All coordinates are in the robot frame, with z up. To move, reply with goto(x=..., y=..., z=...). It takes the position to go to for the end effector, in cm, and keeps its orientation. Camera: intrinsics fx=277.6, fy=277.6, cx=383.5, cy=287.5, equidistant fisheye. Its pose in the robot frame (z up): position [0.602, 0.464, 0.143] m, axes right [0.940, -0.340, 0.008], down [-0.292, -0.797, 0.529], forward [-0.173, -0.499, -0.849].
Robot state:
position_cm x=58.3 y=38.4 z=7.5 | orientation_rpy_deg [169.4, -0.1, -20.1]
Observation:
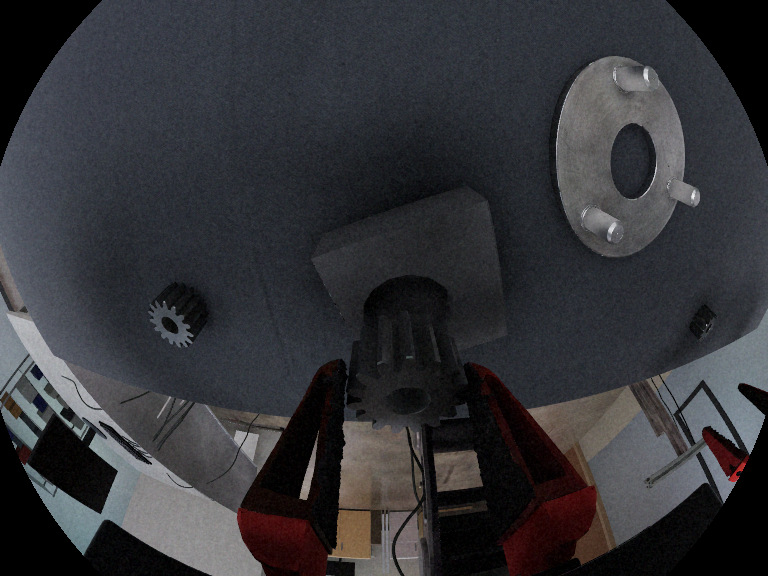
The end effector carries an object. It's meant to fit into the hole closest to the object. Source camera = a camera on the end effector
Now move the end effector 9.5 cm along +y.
goto(x=58.3, y=47.9, z=7.5)

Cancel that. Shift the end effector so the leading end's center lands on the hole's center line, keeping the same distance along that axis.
goto(x=58.6, y=37.9, z=7.5)
